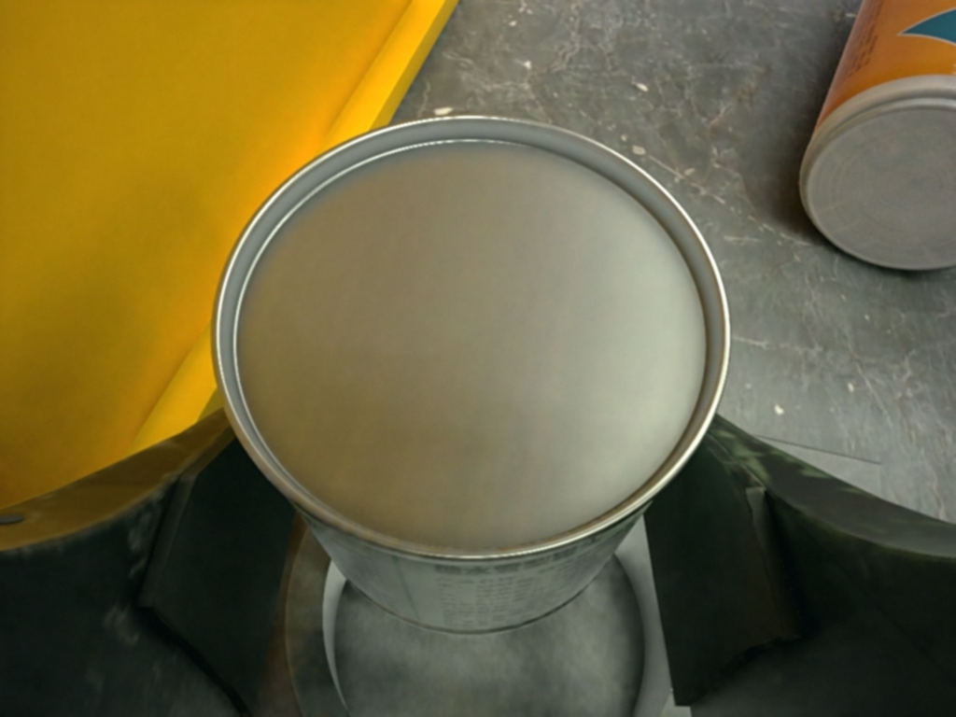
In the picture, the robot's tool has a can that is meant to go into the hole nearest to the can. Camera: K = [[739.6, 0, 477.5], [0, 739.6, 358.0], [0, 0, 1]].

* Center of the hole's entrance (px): (504, 600)
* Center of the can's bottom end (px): (471, 467)
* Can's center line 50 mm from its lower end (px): (471, 354)
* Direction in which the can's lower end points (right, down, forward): [-0.01, 0.47, 0.88]
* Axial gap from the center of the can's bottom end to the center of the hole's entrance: 7 mm
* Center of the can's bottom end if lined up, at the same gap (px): (508, 591)
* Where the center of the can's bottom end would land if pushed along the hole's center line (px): (468, 480)
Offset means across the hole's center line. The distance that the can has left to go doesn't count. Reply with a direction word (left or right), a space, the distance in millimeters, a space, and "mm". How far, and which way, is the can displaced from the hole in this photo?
left 14 mm
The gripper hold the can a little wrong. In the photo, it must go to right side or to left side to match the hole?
Right side
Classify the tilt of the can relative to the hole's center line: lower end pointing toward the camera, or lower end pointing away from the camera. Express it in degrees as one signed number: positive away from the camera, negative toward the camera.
5
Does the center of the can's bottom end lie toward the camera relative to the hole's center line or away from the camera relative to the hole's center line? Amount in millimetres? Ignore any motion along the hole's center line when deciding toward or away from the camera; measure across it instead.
Away, 22 mm
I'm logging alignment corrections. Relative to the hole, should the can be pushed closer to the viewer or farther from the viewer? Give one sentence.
It should be pushed closer to the viewer.
